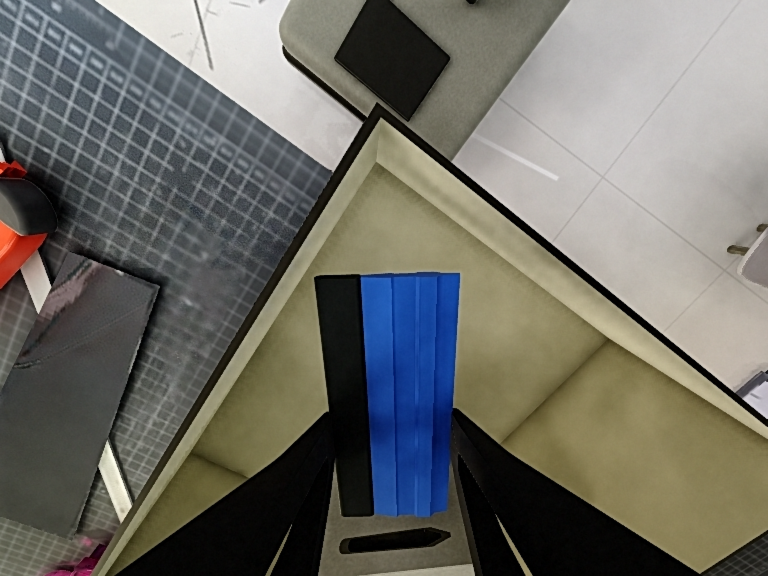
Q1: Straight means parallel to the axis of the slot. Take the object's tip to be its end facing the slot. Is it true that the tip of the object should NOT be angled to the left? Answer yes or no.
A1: yes
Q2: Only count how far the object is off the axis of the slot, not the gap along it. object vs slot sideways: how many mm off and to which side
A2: 3 mm, right
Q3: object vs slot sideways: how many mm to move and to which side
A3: 3 mm, left
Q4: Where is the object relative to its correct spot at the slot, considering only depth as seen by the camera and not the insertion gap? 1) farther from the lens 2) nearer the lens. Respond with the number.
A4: 2
